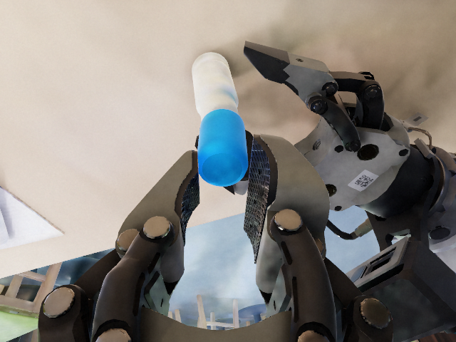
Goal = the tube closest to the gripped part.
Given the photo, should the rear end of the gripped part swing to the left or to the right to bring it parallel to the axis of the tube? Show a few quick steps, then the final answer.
Leading end at (222, 128)
30 mm back along its center line: (222, 161)
If it were straight, that would be at (230, 168)
The difference has a component of 6.5 px to the left
At about 2.1 px/mm, that's 6.5 / 2.1 = 3.1 mm
Its rear end leans asin(3.1 / 30) = 6° that way, so its leading end points to the right
=> Right
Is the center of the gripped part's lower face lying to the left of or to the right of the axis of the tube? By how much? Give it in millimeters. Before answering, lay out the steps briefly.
Leading end at (222, 128), tube at (220, 121)
Gap along the axis ≈ 6.0 mm
Pushed straight on, it lands at (221, 122)
Its miss has a component of 0.0 px to the right
Scale that way ≈ 1.77 px/mm
Offset = 0.0 / 1.77 = 0.0 mm
=> 0.0 mm
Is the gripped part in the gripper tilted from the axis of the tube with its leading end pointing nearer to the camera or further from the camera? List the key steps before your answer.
If it were straight, the gripped part would be seen about 40° from end-on
It's seen about 30° from end-on
Its rear end leans 40 - 30 = 10° nearer to the camera, so its leading end points further from the camera
=> Further
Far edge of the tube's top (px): (223, 136)
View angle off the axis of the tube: 38°
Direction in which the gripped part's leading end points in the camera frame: [-0.01, -0.63, 0.78]
